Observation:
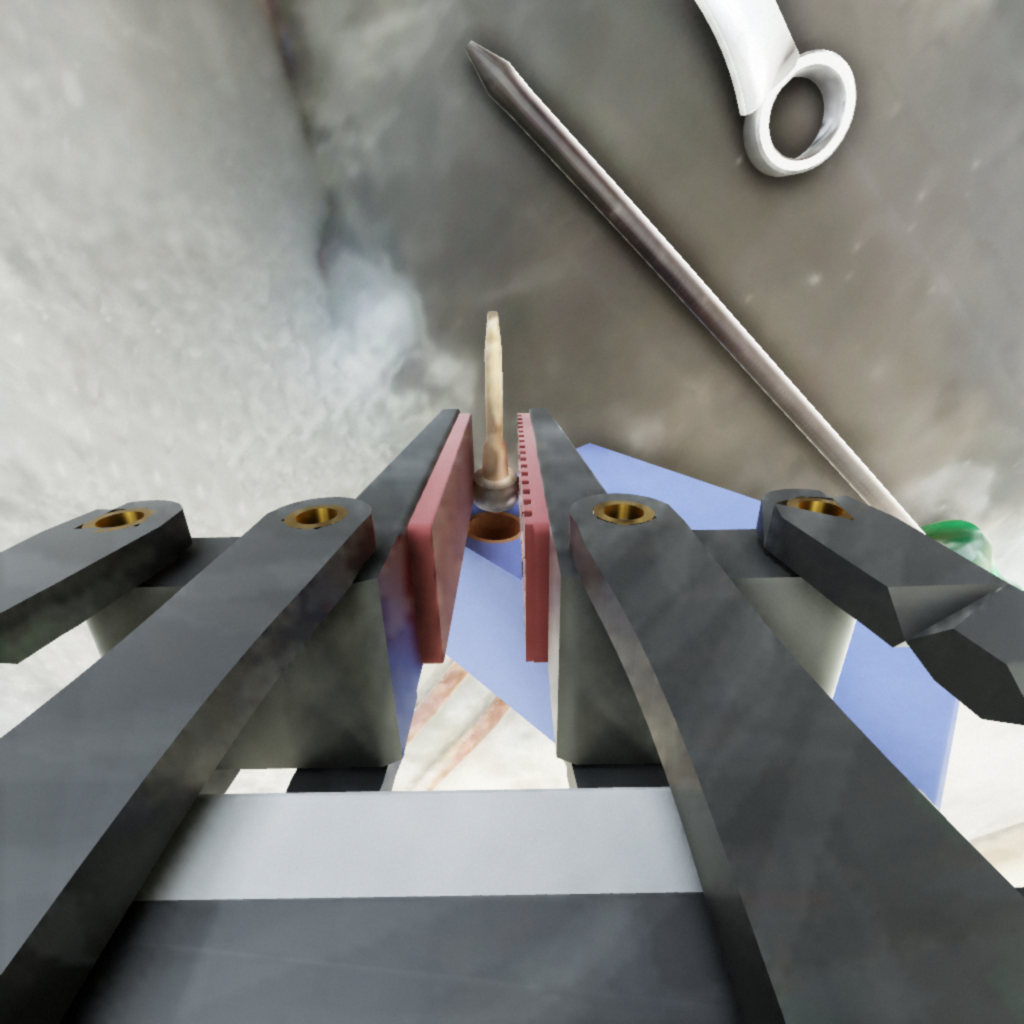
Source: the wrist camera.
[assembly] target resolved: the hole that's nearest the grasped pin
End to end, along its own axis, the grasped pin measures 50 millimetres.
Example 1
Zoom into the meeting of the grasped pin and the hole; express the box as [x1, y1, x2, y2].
[350, 320, 620, 590]
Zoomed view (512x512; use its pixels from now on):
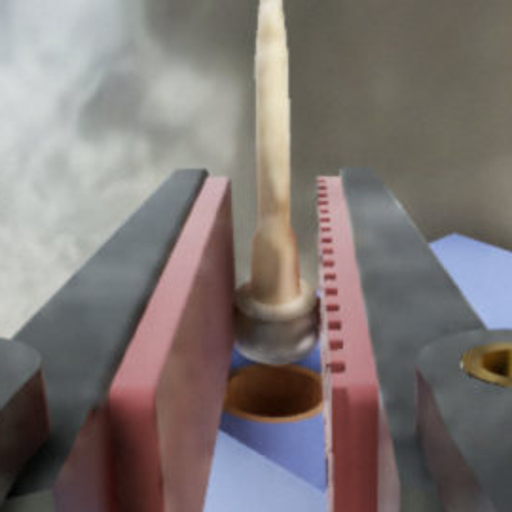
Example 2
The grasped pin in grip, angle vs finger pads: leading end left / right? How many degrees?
1° left
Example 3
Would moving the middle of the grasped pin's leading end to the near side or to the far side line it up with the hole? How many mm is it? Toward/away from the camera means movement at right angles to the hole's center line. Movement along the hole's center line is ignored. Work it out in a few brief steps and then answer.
Leading end at [276, 349], hole at [274, 391]
Gap along the axis ≈ 3.9 mm
Pushed straight in, it lands at [276, 373]
Its miss has a component of 18.1 px to the far side
Scale that way ≈ 3.67 px/mm
Offset = 18.1 / 3.67 = 4.9 mm
Answer: 4.9 mm to the near side
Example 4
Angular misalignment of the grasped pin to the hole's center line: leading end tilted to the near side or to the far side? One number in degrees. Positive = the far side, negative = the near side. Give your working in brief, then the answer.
If it were straight, the grasped pin would be seen about 61° from end-on
It's seen about 50° from end-on
Its rear end leans 61 - 50 = 11° to the near side, so its leading end points to the far side
Answer: 11
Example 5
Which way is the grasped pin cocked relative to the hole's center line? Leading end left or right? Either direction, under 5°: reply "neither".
neither
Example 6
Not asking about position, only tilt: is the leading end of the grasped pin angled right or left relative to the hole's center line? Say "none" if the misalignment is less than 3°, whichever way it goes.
none
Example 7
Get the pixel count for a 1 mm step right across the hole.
7.3
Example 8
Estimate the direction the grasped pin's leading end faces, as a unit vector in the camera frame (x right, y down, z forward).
[-0.01, 0.76, 0.65]
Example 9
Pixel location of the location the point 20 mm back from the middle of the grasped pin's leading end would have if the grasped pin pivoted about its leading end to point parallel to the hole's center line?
[279, 213]
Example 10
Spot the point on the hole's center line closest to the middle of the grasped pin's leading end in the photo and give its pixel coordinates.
[274, 367]
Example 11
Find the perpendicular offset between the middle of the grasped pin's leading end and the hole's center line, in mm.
4.9
